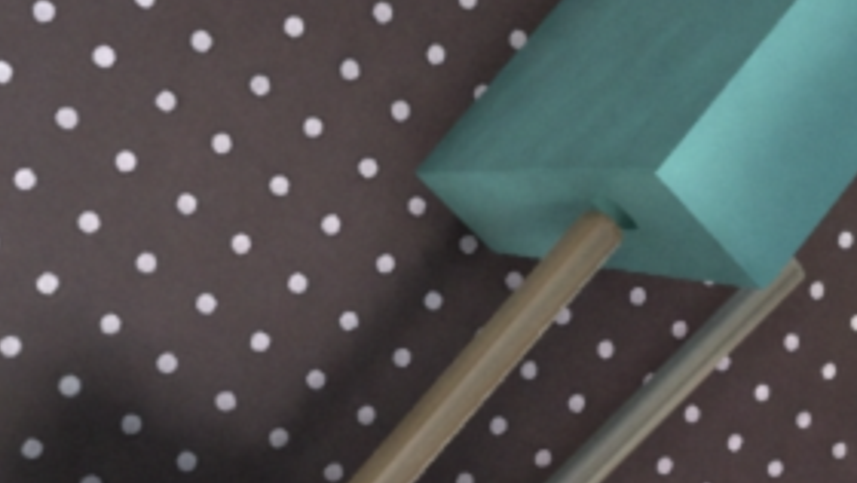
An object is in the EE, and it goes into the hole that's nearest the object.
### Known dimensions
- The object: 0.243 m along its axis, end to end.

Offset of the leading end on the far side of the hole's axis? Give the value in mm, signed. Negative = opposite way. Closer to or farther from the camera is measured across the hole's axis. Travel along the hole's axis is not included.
-1.9
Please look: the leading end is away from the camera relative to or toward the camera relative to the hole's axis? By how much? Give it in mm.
1.9 mm toward
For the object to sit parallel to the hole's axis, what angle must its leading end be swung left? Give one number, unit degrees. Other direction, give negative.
+2
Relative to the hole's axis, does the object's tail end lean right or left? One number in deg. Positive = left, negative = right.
+2
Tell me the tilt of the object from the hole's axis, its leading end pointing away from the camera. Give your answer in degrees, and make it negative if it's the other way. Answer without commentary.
-4
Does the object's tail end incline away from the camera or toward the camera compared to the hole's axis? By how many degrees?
4° away
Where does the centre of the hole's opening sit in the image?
x=614, y=213
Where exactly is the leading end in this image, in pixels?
x=608, y=219
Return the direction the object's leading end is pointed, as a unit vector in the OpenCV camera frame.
[0.66, -0.75, 0.07]
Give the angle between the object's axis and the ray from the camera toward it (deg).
75
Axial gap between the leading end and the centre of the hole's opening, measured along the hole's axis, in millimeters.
1.9 mm
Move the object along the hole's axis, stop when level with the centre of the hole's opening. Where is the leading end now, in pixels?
x=617, y=209
